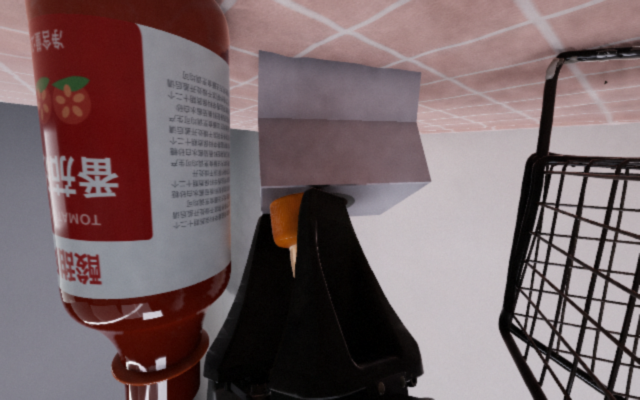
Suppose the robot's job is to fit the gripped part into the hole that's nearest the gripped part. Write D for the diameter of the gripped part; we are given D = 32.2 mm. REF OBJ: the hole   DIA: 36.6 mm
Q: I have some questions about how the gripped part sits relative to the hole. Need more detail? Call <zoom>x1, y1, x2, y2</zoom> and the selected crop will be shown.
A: <zoom>220, 100, 410, 290</zoom>
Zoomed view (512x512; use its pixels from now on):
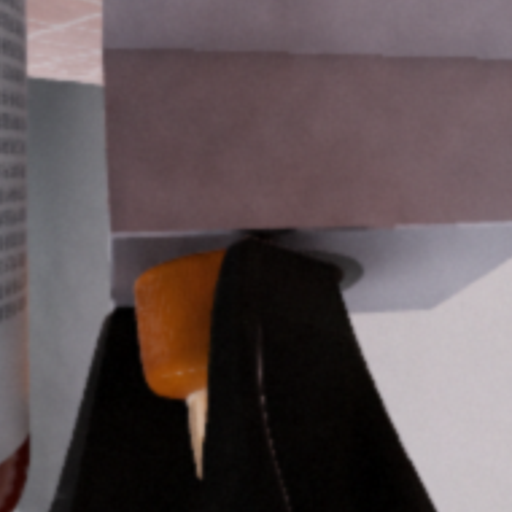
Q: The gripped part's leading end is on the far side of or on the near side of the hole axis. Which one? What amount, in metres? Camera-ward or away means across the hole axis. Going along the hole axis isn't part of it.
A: Near side, 0.012 m
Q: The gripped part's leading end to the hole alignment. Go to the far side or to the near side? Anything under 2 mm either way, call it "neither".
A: Far side
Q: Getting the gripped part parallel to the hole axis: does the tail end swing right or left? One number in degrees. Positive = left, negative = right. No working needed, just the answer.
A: 1
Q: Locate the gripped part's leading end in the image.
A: [219, 278]
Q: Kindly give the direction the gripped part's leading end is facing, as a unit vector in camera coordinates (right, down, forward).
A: [-0.13, -0.94, 0.31]
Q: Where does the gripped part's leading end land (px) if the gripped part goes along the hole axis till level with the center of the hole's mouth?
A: [218, 273]
